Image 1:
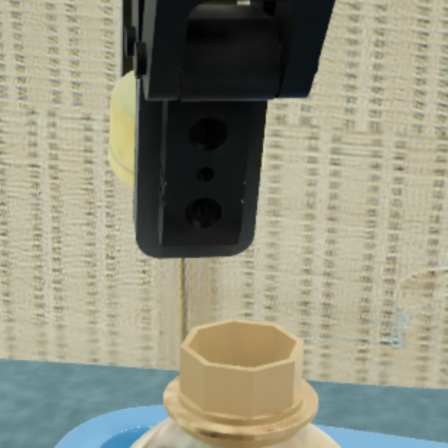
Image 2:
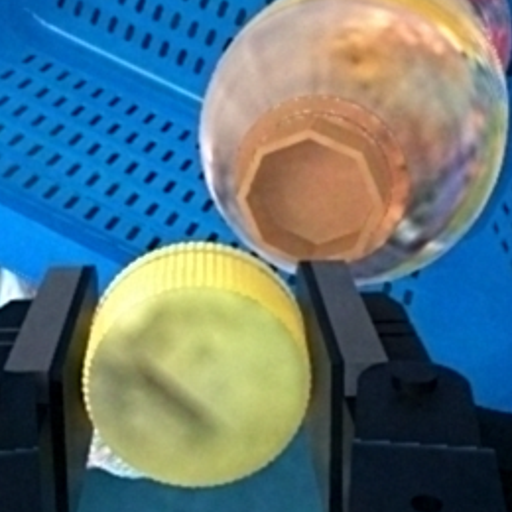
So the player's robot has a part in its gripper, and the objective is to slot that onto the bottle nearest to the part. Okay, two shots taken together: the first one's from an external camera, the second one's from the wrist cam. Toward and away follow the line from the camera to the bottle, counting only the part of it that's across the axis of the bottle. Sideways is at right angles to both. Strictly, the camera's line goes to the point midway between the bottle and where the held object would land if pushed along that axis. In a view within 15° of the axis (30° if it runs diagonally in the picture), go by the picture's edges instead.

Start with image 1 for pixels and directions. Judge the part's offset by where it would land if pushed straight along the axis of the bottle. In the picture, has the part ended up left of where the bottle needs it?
Yes
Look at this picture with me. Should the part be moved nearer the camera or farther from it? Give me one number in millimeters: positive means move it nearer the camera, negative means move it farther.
+8.3 mm
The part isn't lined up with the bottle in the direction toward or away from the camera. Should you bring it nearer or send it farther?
Nearer
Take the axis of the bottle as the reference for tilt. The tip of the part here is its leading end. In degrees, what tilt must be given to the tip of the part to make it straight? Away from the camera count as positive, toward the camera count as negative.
-15°
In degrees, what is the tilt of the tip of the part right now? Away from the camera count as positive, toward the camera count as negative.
+15°
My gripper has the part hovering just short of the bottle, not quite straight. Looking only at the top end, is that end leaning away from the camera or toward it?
Toward the camera.
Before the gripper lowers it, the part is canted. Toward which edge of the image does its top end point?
Right
